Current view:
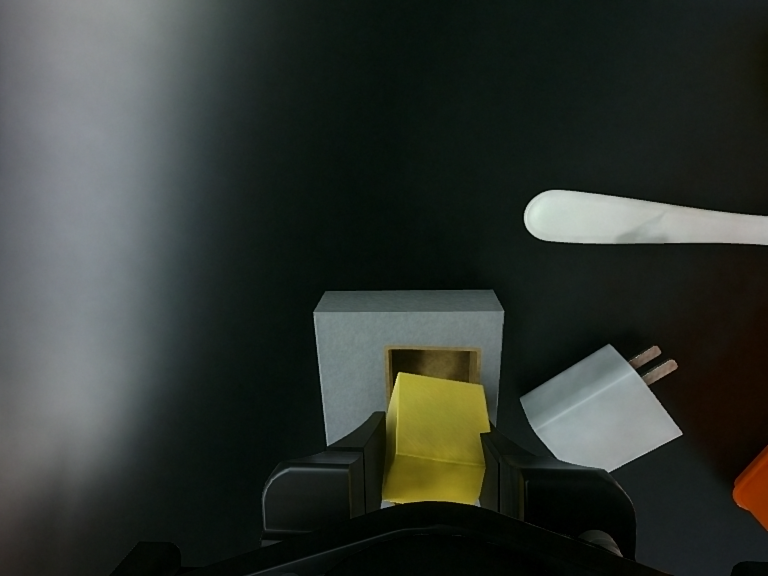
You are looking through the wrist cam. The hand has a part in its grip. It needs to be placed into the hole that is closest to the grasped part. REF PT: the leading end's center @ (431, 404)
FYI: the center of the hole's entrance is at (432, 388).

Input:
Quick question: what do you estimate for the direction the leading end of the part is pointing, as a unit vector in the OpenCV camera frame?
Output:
[0.06, -0.61, 0.79]
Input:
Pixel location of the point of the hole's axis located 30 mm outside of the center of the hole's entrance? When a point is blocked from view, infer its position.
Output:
(435, 434)
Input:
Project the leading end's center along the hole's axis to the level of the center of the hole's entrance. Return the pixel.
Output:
(430, 388)
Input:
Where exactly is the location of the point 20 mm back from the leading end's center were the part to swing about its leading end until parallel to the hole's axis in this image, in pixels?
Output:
(433, 436)
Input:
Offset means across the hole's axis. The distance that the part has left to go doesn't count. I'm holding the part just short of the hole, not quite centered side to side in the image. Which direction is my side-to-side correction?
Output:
Rightward.
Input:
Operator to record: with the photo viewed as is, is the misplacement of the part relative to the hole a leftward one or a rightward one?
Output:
Leftward
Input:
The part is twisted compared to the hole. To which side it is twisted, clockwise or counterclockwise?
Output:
Clockwise
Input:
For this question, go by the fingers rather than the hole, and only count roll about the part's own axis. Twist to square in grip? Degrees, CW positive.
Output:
-13°
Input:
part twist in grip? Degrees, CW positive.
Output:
+13°
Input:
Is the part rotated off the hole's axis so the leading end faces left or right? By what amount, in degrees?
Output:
1 degree right
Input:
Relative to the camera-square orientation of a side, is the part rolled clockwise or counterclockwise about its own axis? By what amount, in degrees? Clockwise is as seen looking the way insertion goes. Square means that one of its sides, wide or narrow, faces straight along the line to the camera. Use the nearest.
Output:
15 degrees clockwise
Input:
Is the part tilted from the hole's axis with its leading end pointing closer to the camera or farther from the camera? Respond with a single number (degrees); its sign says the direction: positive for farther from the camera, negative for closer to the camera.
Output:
-18
